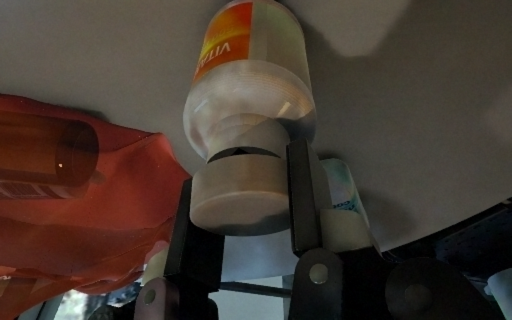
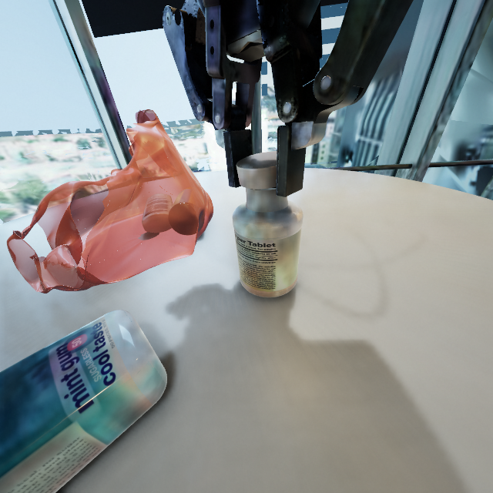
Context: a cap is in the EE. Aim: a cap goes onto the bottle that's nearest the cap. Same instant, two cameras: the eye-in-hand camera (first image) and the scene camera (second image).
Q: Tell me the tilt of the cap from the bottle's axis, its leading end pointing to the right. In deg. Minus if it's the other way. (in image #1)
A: -4.8
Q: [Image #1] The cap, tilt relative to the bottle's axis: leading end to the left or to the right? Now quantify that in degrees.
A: 4.8° left
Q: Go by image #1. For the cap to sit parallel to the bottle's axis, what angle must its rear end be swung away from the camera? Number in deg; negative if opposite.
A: -6.6
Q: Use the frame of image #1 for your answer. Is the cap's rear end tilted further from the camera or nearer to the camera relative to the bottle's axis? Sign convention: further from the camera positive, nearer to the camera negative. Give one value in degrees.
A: +6.6
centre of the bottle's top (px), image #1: (247, 174)
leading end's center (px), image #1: (248, 184)
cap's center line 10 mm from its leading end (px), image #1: (249, 210)
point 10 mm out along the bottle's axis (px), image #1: (246, 197)
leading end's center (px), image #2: (266, 177)
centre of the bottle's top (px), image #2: (266, 184)
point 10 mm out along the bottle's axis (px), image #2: (266, 169)
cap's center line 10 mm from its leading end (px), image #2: (265, 163)
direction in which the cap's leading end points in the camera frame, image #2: [0.16, 0.77, 0.61]
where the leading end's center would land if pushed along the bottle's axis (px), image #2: (266, 184)
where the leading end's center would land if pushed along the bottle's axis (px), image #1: (248, 174)
